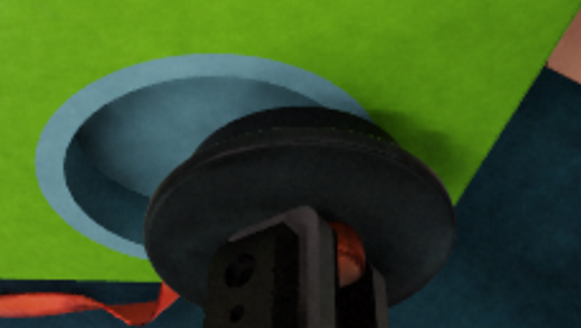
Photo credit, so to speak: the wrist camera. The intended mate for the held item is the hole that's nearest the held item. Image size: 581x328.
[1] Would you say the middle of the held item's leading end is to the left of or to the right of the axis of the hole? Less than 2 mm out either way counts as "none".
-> Right
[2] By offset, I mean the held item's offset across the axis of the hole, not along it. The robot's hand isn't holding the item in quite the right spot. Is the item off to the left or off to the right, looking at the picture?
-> It's off to the right.
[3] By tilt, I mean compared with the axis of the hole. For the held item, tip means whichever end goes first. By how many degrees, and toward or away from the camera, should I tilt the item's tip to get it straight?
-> 4.7 degrees, toward the camera.
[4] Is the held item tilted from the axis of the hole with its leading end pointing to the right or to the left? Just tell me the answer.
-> Right
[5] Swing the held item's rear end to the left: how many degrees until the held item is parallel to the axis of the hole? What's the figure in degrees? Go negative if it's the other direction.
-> -3.3
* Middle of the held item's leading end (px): [298, 188]
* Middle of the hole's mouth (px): [214, 179]
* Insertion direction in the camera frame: [-0.08, -0.78, 0.62]
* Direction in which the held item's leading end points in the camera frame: [-0.03, -0.72, 0.69]
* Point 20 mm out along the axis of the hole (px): [215, 259]
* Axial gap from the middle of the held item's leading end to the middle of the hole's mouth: 4.4 mm
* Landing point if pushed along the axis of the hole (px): [296, 172]
